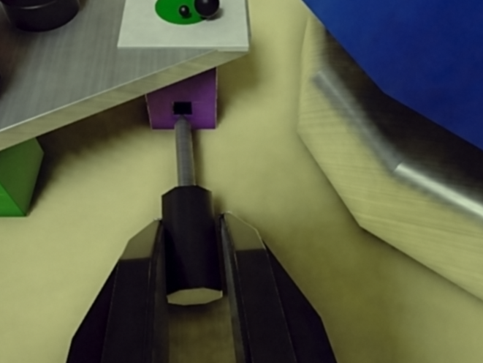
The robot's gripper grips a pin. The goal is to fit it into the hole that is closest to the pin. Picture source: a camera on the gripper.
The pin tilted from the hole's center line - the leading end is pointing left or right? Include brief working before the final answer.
Leading end at (181, 116)
50 mm back along its center line: (191, 269)
If it were straight, that would be at (173, 267)
The difference has a component of 18.4 px right
At about 3.97 px/mm, that's 18.4 / 3.97 = 4.6 mm
Its rear end leans asin(4.6 / 50) = 5° that way, so its leading end points left
So: left
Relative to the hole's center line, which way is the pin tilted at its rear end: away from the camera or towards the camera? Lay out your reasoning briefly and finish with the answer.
If it were straight, the pin would be seen about 49° from end-on
It's seen about 51° from end-on
Its rear end leans 51 - 49 = 2° away from the camera, so its leading end points towards the camera
So: away
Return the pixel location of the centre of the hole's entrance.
(182, 109)
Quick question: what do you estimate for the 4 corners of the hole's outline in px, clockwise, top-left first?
(171, 103), (191, 102), (192, 116), (173, 116)
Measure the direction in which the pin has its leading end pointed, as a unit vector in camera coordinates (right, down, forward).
[-0.08, -0.84, 0.54]
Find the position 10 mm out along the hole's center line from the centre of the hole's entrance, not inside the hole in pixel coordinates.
(180, 133)
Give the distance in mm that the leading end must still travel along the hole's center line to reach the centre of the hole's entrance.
2.9 mm
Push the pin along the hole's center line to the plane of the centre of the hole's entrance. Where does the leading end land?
(182, 109)
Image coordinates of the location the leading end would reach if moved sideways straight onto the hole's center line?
(181, 116)
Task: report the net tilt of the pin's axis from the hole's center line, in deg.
6 deg
